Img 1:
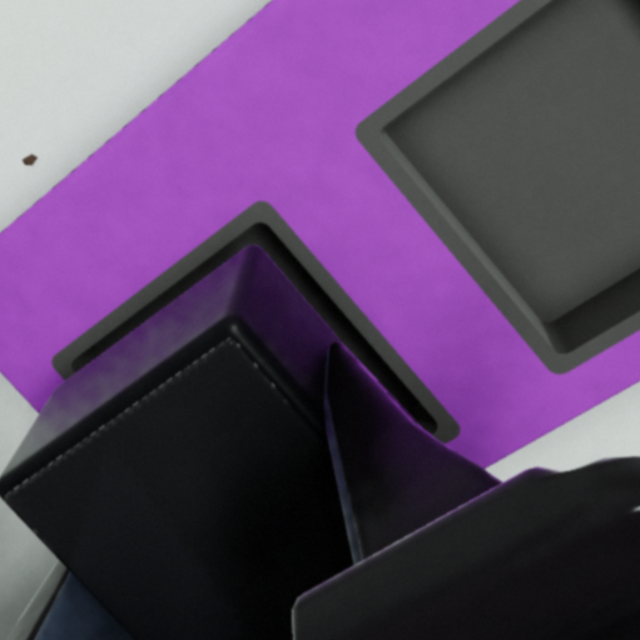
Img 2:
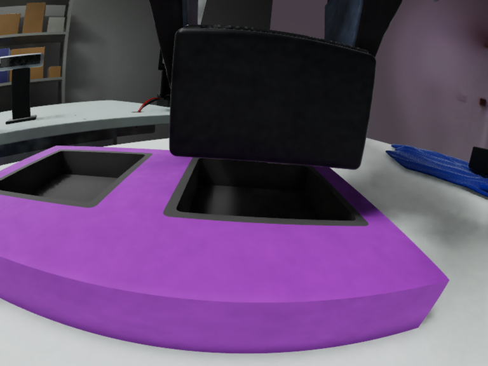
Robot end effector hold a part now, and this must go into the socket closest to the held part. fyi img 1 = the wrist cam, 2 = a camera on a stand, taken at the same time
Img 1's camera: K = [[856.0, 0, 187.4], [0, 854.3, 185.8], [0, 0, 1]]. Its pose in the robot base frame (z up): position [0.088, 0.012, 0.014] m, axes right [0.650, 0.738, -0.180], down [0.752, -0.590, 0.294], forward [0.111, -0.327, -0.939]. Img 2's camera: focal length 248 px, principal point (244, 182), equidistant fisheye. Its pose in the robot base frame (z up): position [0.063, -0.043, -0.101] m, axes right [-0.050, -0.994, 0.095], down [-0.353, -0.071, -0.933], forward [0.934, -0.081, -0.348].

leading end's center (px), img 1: (241, 421)
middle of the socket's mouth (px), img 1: (248, 395)
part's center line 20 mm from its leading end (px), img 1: (226, 492)
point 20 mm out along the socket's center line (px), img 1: (235, 456)
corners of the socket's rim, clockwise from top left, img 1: (67, 364), (261, 218), (442, 428), (237, 550)
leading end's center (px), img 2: (259, 142)
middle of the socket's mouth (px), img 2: (261, 182)
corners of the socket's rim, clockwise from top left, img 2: (199, 157), (307, 166), (358, 220), (174, 211)
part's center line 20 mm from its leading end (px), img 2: (265, 81)
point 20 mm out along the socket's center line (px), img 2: (268, 125)
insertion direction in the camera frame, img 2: [-0.10, 0.93, 0.35]
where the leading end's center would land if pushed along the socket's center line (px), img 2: (254, 184)
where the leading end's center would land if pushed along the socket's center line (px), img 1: (250, 379)
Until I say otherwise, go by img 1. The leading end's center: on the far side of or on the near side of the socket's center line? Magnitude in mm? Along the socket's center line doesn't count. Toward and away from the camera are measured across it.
3.5 mm to the near side
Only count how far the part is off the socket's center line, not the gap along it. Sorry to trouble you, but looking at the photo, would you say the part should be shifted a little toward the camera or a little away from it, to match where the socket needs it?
away
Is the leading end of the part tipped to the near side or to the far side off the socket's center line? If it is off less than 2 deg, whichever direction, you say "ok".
ok
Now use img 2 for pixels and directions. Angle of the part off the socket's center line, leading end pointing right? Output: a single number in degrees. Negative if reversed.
1
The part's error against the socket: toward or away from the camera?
Toward
